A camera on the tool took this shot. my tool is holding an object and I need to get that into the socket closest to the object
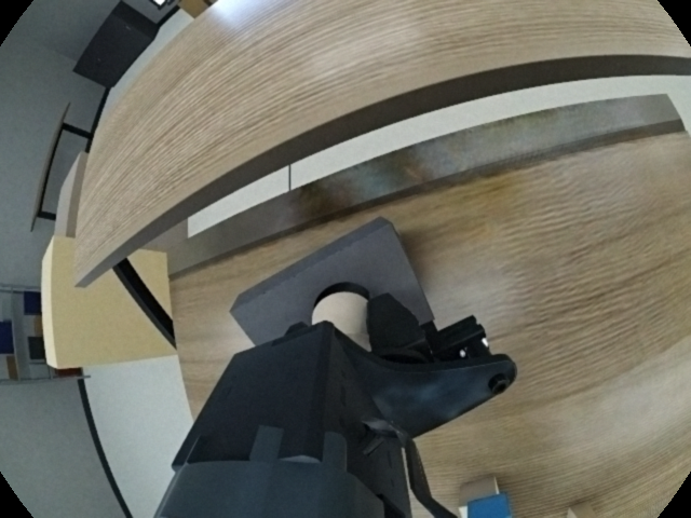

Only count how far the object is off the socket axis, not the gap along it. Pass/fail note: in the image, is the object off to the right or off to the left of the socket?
Off to the left
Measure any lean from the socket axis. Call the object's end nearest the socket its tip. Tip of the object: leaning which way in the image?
Right
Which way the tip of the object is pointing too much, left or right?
It points too much to the right.
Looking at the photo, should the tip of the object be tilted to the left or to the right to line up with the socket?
To the left.
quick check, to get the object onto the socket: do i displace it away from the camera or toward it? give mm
away from the camera, 2.2 mm
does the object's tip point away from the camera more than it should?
no
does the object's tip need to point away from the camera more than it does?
yes
